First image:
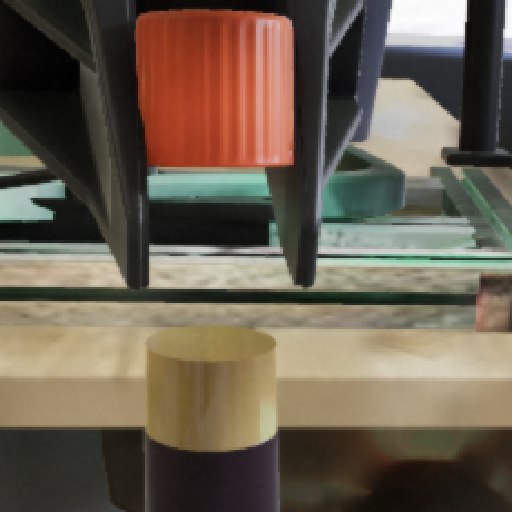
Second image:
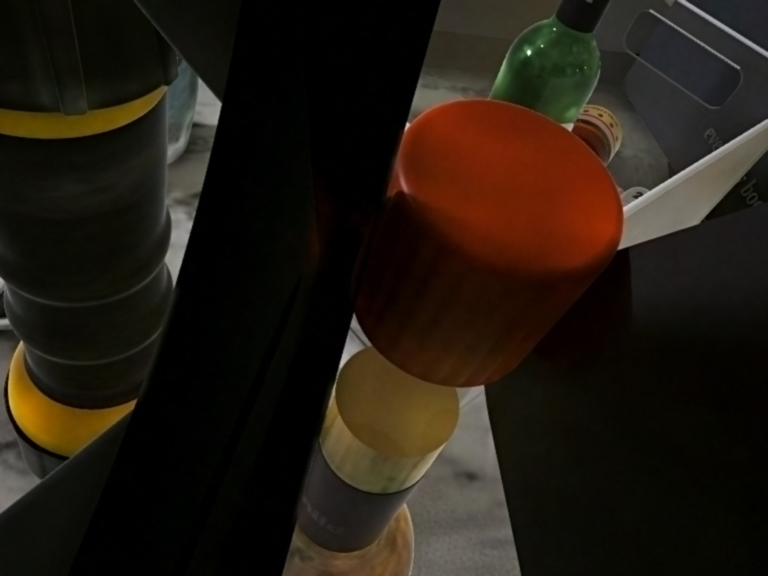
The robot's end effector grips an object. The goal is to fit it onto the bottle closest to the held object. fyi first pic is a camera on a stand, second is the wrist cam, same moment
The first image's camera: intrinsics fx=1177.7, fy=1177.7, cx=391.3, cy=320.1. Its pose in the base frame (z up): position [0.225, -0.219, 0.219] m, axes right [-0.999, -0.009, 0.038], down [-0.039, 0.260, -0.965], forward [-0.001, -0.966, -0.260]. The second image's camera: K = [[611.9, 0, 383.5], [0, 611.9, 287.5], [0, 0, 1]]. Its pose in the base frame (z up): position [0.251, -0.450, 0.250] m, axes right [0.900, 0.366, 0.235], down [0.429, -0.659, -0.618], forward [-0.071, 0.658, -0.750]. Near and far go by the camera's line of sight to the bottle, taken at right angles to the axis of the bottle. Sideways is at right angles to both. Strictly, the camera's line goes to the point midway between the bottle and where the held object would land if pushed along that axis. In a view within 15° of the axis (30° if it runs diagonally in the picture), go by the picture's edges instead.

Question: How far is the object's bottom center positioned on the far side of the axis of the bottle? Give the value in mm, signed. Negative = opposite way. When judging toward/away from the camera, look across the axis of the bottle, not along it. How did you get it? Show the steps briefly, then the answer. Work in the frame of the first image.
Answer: The first image: bottom at (217, 164), bottle at (211, 341)
The second image: bottom at (444, 299), bottle at (398, 396)
Let g be the gap along the axis, d the offset away from the first image's camera, and s the offset to the right in the first image
s ≈ 1.0 mm
In the first image it looks 27.2 mm out along the axis: 0.96 g + 0.28 d = 27.2
In the second image it looks 13.0 mm out along the axis: 0.54 g - 0.82 d - 0.17 s = 13.0
Solving: g = 27.7 mm, d = 2.2 mm
Answer: 2.2

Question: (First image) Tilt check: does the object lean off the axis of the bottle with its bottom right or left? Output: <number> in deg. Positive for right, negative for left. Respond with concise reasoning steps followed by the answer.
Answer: Bottom at (217, 164)
20 mm back along its center line: (214, 29)
If it were straight, that would be at (217, 29)
The difference has a component of 2.9 px left
At about 6.78 px/mm, that's 2.9 / 6.78 = 0.4 mm
Its top leans asin(0.4 / 20) = 1° that way, so its bottom points right
Answer: 1

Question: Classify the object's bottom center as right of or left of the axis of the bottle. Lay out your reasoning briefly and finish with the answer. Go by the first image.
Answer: Bottom at (217, 164), bottle at (211, 341)
Gap along the axis ≈ 27.7 mm
Pushed straight on, it lands at (217, 338)
Its miss has a component of 6.3 px right
Scale that way ≈ 6.39 px/mm
Offset = 6.3 / 6.39 = 1.0 mm
Answer: right

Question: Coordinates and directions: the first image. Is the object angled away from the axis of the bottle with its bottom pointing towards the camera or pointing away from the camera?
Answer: towards
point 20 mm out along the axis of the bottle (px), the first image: (210, 216)
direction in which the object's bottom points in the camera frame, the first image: [0.00, 0.98, 0.18]
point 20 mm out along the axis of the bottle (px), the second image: (436, 324)
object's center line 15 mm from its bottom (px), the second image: (489, 222)
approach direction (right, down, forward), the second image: [-0.24, 0.62, 0.75]
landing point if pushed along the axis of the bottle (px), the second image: (389, 406)

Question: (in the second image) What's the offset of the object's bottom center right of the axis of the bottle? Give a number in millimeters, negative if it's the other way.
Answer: -0.5

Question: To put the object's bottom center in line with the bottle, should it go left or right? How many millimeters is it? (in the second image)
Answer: 0.5 mm right
